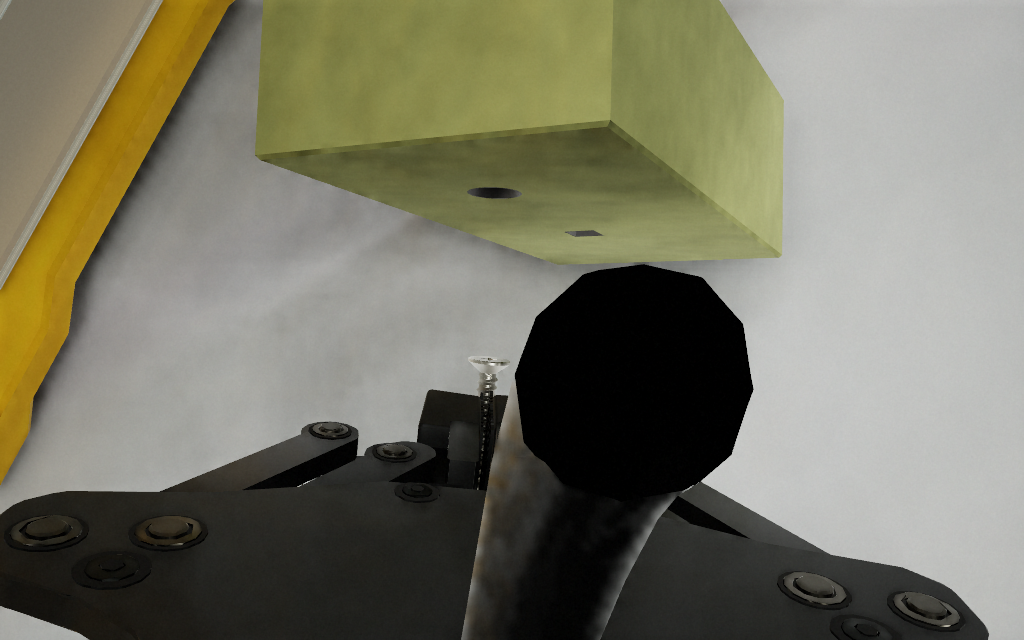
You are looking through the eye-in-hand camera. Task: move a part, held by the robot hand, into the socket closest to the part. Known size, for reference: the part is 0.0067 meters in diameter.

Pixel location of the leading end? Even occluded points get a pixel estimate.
[489, 359]
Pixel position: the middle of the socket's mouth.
[494, 193]
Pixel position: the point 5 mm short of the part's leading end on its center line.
[486, 390]
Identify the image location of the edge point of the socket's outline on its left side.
[469, 192]
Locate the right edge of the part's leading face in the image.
[510, 361]
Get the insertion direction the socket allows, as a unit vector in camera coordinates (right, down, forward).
[0.03, -1.00, 0.08]
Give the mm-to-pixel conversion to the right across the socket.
6.3
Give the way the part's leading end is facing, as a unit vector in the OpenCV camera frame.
[0.10, -0.99, -0.09]
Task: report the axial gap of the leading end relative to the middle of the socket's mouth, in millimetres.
26.1
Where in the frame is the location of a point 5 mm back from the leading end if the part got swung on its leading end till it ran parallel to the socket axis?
[488, 390]
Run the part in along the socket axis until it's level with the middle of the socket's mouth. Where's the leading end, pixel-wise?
[495, 195]
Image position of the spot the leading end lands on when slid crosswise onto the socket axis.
[488, 358]
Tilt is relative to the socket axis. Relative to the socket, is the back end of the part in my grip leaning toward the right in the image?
No
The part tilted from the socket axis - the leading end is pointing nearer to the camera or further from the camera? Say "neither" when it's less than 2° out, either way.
Nearer
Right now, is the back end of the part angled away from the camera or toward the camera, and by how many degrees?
Away from the camera, 10 degrees
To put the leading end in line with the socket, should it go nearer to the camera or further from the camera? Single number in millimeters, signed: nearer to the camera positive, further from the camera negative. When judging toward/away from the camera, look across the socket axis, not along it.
2.2
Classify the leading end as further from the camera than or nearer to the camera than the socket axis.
Further
